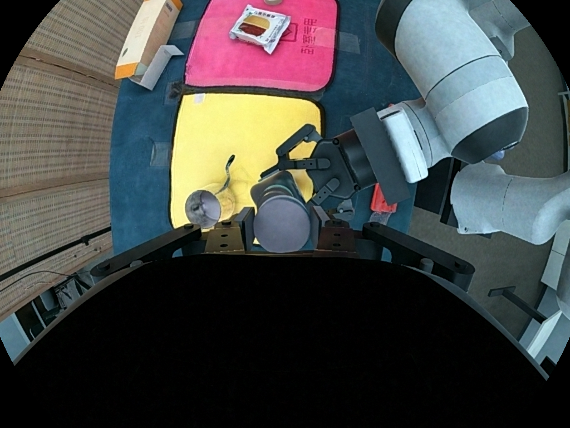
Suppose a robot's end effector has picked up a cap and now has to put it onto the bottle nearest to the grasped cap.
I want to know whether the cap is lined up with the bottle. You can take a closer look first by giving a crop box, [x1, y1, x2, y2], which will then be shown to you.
[250, 170, 350, 270]
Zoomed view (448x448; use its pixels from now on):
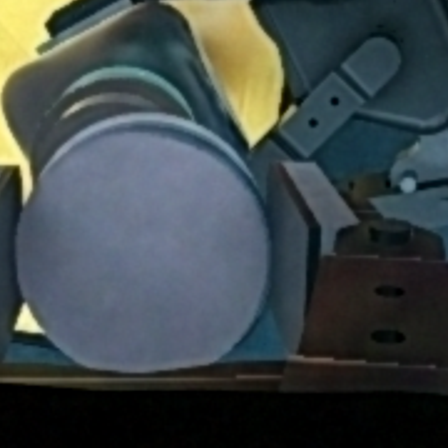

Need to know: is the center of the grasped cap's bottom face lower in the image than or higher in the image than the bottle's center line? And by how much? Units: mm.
2.5 mm lower

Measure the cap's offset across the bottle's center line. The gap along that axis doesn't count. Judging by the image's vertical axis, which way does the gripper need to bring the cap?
Up

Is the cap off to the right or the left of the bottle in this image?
The right

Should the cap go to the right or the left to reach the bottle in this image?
The left
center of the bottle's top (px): (112, 183)
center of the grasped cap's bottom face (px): (145, 230)
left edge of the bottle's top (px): (31, 183)
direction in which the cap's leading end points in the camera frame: [0.00, -0.18, 0.98]
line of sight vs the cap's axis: 12°

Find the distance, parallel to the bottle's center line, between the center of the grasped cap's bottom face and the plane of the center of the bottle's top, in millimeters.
Hard to tell from nearly end-on: about 16 to 35 mm. A side view would help.
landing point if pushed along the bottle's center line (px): (148, 195)
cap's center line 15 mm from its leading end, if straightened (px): (143, 254)
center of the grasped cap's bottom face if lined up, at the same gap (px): (102, 215)
